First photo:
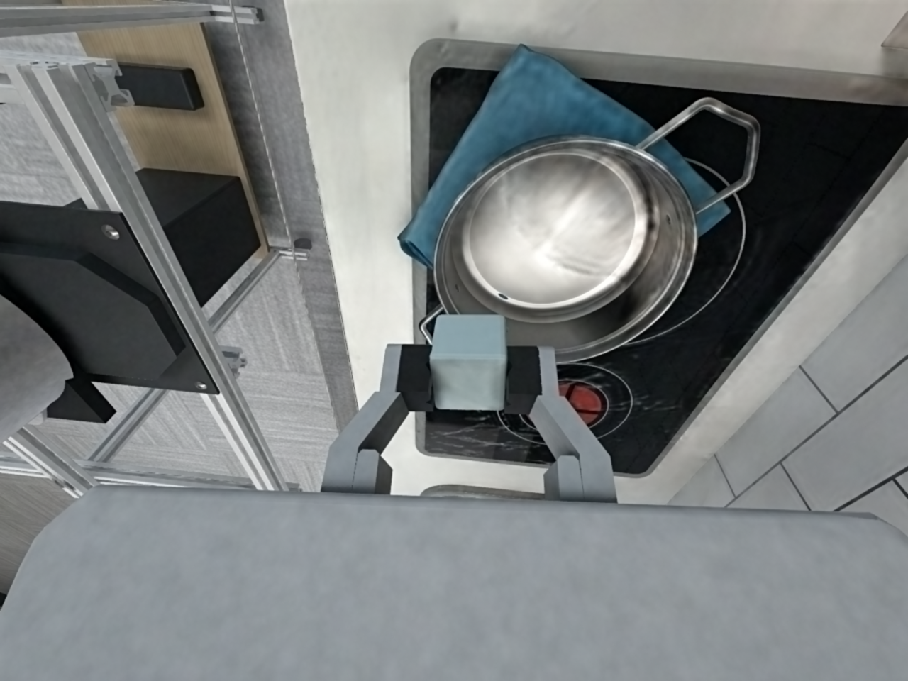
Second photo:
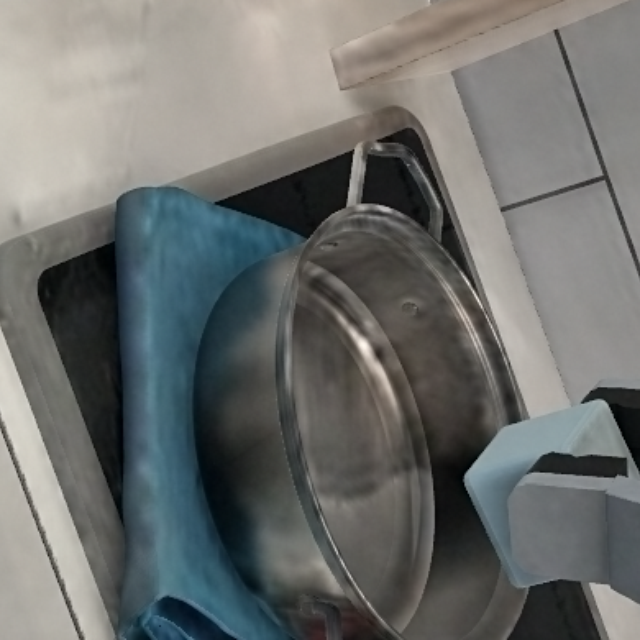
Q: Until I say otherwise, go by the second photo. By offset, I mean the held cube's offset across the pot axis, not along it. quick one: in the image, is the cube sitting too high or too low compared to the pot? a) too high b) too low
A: b
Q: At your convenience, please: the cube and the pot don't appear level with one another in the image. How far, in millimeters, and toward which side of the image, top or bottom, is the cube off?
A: Toward the bottom, 19 mm
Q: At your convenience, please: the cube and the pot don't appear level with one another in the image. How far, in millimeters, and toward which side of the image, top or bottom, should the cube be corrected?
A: Toward the top, 19 mm
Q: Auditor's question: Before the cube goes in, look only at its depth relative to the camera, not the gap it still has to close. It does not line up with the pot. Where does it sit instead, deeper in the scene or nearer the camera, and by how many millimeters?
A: Nearer the camera, 28 mm
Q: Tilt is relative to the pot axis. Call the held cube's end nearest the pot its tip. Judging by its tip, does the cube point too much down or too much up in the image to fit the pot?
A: down
